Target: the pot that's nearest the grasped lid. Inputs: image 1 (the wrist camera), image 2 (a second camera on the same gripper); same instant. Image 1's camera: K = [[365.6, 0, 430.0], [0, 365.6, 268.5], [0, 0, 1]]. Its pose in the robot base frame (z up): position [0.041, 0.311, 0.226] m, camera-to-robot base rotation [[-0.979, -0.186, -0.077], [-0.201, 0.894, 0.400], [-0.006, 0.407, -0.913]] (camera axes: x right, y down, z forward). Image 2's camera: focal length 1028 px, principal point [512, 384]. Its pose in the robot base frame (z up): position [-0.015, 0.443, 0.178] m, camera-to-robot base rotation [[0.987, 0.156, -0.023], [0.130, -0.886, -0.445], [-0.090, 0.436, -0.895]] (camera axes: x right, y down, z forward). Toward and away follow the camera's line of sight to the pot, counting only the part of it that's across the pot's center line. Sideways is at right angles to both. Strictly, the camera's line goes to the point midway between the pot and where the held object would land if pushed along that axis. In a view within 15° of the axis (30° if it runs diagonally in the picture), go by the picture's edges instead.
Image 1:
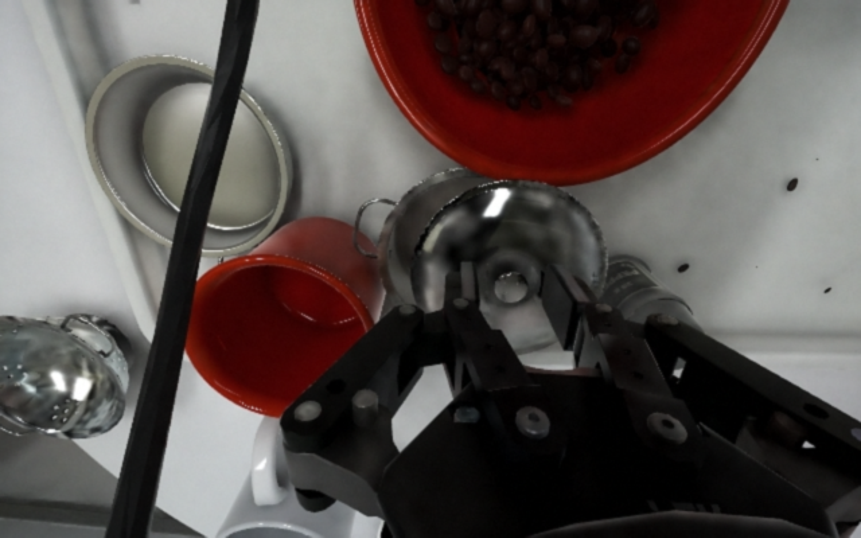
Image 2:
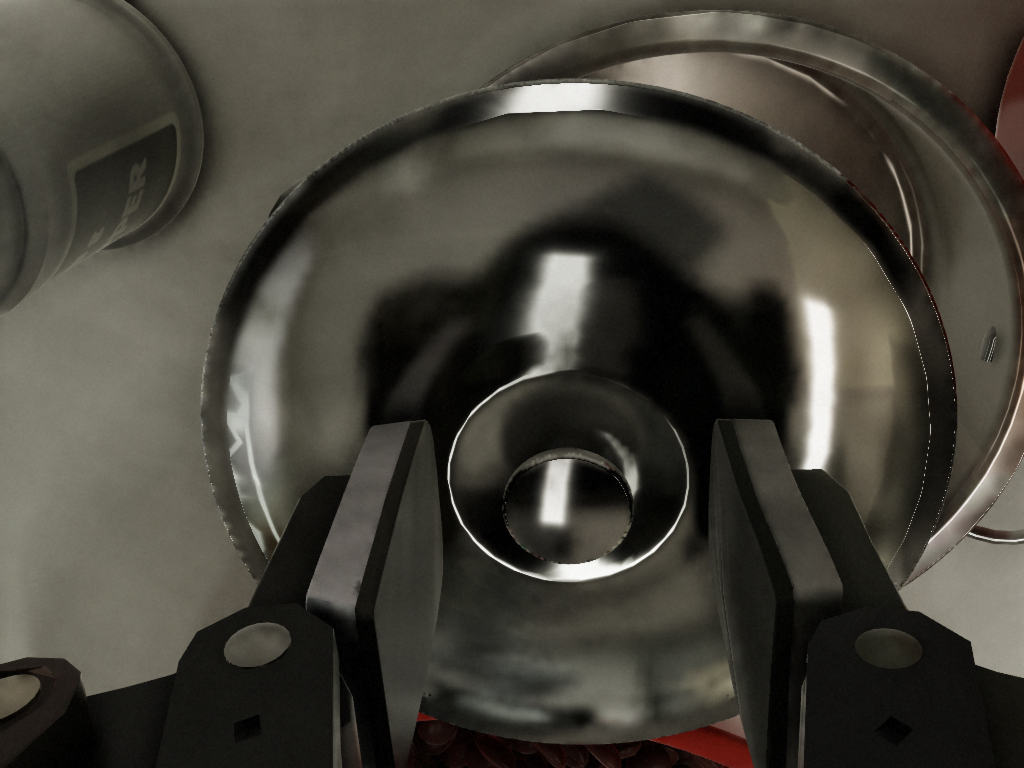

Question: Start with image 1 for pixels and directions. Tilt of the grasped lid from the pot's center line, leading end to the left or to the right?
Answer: Right
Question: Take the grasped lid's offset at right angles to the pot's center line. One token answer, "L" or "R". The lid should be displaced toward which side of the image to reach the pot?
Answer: L
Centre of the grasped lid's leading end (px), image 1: [507, 277]
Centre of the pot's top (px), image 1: [469, 261]
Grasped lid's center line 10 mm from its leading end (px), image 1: [510, 286]
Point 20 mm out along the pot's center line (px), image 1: [473, 277]
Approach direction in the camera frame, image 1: [0.01, -0.41, 0.91]
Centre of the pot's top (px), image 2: [689, 376]
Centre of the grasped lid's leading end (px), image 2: [569, 460]
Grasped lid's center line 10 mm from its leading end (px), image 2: [568, 503]
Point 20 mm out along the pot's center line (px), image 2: [699, 445]
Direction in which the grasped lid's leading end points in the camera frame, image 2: [0.07, -0.43, 0.90]
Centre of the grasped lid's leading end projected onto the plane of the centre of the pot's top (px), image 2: [575, 384]
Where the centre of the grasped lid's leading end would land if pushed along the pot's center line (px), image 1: [499, 259]
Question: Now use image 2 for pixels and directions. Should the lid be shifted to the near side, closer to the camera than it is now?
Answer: Yes
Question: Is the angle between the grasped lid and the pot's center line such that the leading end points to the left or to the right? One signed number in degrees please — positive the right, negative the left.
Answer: -1
